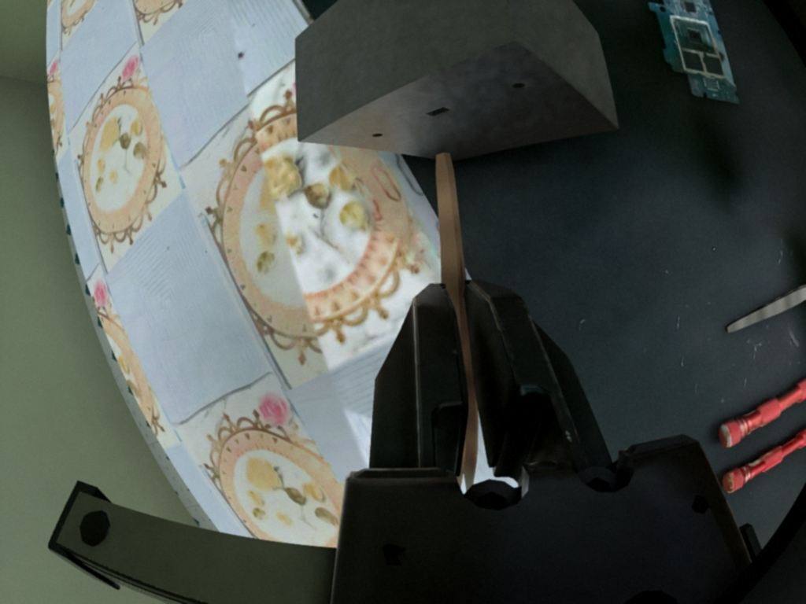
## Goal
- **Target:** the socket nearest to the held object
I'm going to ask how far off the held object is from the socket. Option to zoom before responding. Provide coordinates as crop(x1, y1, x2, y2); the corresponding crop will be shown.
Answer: crop(340, 50, 550, 260)
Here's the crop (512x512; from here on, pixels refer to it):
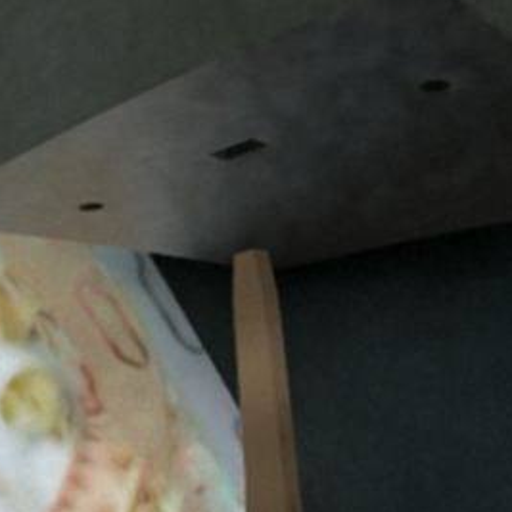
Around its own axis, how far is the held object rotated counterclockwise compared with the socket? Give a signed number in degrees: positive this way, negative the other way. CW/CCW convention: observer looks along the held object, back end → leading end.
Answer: 8
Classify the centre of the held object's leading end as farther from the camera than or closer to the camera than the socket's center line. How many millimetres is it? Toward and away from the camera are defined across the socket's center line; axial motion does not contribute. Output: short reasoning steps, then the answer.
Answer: Leading end at (250, 253), socket at (238, 149)
Gap along the axis ≈ 13.1 mm
Pushed straight in, it lands at (239, 152)
Its miss has a component of 2.3 px farther from the camera
Scale that way ≈ 2.7 px/mm
Offset = 2.3 / 2.7 = 0.9 mm
So: farther, 0.9 mm
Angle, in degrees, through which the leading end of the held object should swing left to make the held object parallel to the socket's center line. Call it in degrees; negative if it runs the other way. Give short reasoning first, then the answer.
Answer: Leading end at (250, 253)
20 mm back along its center line: (266, 417)
If it were straight, that would be at (266, 417)
The difference has a component of 0.1 px left
At about 8.44 px/mm, that's 0.1 / 8.44 = 0.0 mm
Its back end leans asin(0.0 / 20) = 0° that way
So: 0
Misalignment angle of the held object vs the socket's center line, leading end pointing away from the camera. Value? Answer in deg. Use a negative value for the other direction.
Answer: -1
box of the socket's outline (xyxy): [206, 138, 270, 160]
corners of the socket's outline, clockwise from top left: (206, 155), (251, 138), (270, 144), (225, 160)
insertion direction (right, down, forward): [-0.09, -0.99, -0.14]
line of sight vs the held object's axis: 78 degrees
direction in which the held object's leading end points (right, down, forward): [-0.09, -0.98, -0.17]
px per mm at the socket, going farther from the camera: 2.7
